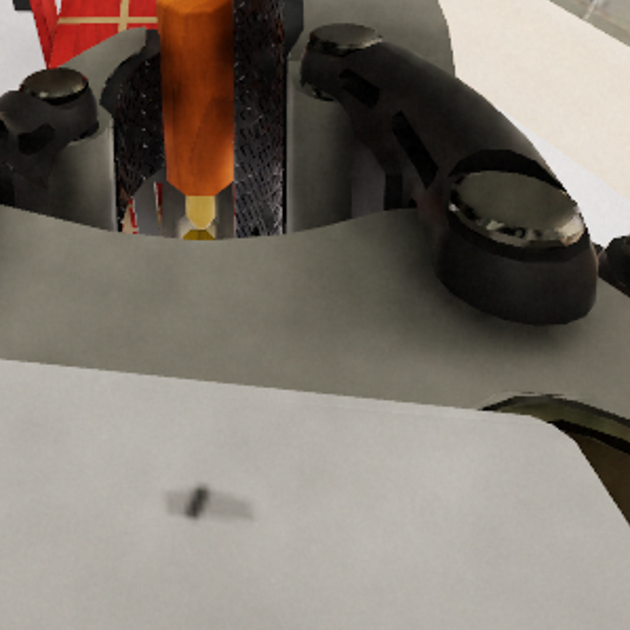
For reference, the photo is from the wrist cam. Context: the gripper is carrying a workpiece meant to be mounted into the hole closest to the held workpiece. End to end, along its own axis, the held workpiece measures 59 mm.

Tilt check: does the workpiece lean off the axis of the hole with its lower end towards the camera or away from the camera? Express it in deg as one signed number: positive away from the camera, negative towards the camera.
-11.6
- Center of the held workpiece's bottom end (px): (201, 224)
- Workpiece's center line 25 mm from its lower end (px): (198, 137)
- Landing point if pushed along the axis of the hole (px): (201, 228)
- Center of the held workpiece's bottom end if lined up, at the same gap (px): (197, 226)
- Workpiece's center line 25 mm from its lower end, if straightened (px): (199, 158)
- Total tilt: 11.6 deg
